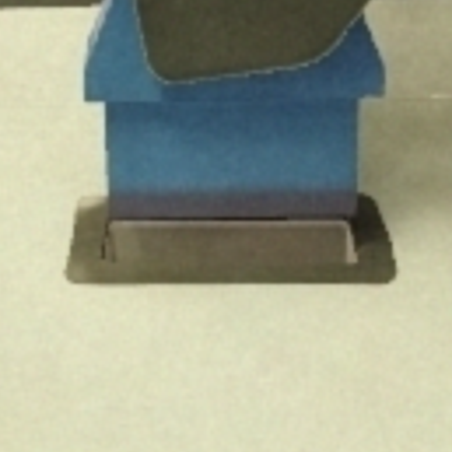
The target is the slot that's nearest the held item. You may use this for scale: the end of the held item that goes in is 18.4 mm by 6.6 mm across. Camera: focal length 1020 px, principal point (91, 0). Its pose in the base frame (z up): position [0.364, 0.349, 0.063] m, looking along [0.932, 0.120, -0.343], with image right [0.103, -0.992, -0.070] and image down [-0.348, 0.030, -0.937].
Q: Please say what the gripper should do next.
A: Swing the held item's top 9° towards the camera, pivoting on its leading end. Roll it 4° clockwise, as seen from its top. Then guide it straight in.
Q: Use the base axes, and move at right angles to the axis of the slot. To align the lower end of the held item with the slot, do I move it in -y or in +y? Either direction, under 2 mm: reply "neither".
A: neither
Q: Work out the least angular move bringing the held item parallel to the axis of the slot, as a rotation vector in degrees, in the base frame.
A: [-1, -9, 0]
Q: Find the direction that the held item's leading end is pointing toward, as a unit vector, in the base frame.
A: [-0.15, 0.02, -0.99]
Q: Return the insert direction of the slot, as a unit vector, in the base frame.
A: [0.00, 0.00, -1.00]
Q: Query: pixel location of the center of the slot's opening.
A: (227, 235)
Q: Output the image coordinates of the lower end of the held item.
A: (227, 200)
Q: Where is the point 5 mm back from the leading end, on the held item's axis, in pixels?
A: (227, 138)
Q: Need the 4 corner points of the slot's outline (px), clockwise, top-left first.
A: (107, 210), (348, 209), (361, 264), (99, 264)
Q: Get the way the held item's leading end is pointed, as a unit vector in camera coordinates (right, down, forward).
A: [0.03, 0.98, 0.20]
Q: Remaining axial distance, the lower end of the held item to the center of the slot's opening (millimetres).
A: 3.2 mm
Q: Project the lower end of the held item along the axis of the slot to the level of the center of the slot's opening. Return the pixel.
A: (228, 235)
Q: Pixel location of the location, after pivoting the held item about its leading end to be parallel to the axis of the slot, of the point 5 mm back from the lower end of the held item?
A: (225, 142)
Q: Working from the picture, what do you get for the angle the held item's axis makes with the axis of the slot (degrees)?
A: 9°
